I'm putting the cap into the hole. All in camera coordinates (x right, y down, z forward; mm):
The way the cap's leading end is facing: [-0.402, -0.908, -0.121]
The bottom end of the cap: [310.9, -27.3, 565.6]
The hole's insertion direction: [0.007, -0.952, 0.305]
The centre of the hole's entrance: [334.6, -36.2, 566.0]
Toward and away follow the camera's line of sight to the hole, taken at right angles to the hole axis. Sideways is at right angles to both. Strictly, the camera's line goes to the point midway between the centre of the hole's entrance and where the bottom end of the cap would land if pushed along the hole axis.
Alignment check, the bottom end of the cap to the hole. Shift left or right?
right
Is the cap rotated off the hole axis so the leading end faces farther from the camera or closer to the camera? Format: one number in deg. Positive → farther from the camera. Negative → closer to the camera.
-34
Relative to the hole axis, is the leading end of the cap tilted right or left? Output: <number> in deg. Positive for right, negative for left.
-8
